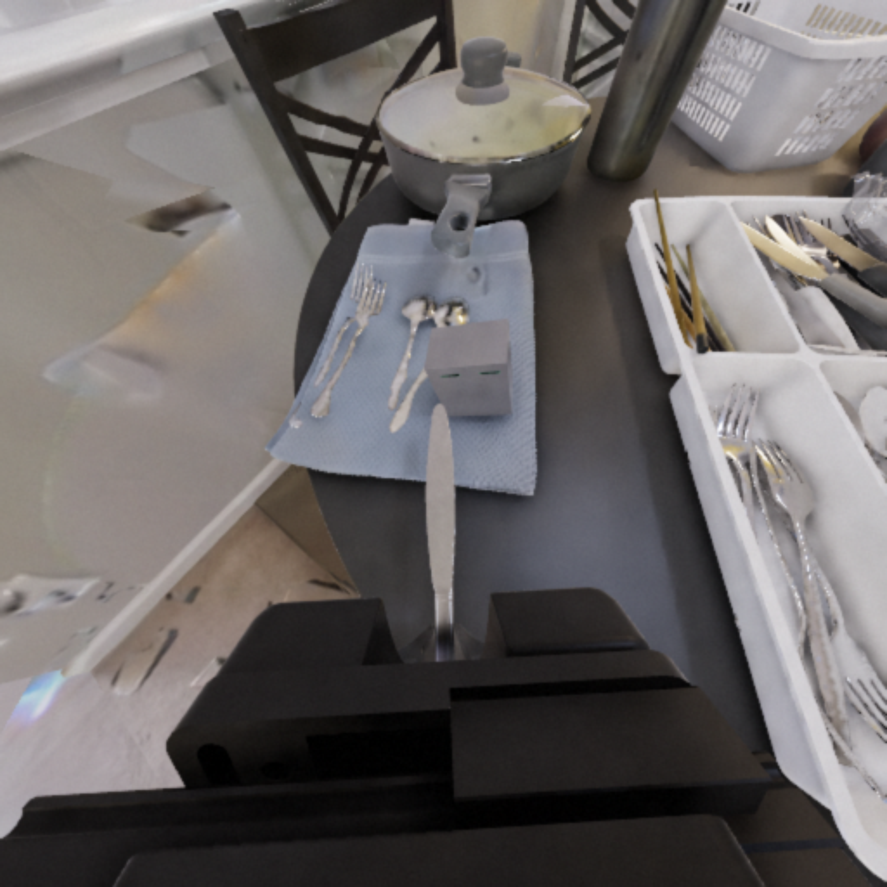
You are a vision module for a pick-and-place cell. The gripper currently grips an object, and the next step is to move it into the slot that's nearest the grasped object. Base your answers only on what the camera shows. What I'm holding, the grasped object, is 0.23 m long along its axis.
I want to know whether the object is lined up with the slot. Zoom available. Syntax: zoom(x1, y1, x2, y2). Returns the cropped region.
zoom(350, 300, 530, 480)
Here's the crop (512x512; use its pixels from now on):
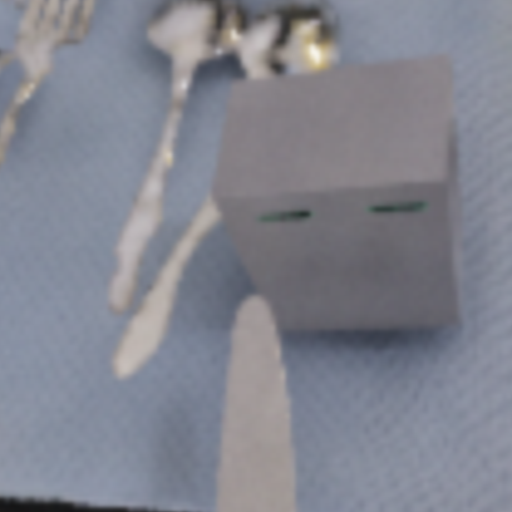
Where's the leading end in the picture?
[253, 297]
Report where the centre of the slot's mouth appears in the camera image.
[284, 216]
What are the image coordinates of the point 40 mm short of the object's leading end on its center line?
[257, 453]
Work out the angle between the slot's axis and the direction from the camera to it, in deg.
52°
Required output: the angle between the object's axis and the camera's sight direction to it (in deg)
59°
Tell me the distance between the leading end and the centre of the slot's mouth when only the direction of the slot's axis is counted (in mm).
19.5 mm
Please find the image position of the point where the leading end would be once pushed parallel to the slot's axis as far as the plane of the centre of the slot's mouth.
[263, 231]
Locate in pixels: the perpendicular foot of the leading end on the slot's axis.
[275, 284]
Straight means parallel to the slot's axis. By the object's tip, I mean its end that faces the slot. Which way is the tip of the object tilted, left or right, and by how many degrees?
Left, 9 degrees
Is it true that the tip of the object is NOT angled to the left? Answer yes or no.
no
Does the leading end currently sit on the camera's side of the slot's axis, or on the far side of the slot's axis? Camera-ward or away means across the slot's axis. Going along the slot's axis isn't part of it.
far side
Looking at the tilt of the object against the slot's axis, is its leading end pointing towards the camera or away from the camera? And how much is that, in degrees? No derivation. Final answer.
0°
